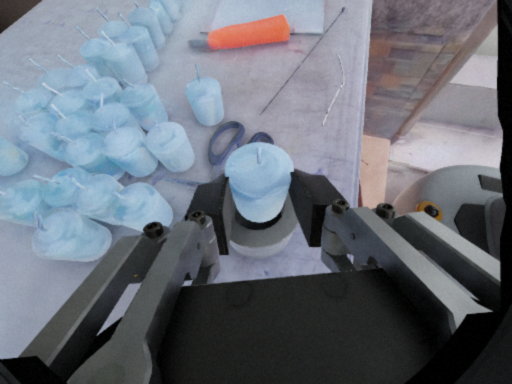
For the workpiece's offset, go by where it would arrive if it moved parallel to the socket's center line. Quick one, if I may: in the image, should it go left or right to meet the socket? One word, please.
left
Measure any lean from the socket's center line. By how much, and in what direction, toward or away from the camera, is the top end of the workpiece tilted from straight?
5° away from the camera
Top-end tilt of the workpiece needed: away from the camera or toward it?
The top end needs tilting 5° toward the camera.
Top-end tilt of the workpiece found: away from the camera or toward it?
The top end is tilted 5° away from the camera.
